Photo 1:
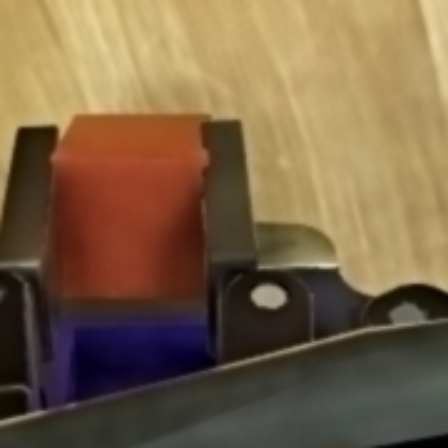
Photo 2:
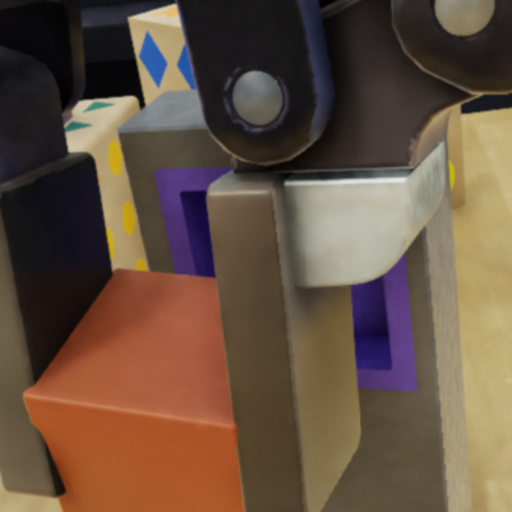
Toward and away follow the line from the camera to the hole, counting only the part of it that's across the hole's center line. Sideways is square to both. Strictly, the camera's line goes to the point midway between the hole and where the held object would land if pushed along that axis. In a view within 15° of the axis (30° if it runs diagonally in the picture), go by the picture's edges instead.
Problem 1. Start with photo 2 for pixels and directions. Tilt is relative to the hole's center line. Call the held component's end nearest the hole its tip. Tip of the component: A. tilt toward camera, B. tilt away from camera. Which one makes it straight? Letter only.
B
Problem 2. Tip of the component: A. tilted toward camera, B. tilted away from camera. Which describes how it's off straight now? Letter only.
A
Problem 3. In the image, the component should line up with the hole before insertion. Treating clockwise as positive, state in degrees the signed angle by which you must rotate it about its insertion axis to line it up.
-5°
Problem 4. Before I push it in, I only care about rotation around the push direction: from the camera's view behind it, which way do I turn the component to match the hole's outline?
Counterclockwise
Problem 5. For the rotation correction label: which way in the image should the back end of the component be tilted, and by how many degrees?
Left, 5°
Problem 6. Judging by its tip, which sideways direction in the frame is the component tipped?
Left
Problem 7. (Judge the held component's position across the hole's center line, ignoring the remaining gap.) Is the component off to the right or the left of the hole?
It's off to the left.
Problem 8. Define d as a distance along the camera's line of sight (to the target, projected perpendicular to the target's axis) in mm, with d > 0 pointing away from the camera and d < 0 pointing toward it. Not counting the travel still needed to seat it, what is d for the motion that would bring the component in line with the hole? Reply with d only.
2.0
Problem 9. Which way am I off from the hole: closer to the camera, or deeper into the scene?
Closer to the camera.
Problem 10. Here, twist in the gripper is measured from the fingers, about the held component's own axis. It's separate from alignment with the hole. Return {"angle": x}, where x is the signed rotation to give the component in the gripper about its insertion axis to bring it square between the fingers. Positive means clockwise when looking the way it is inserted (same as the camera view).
{"angle": -5}
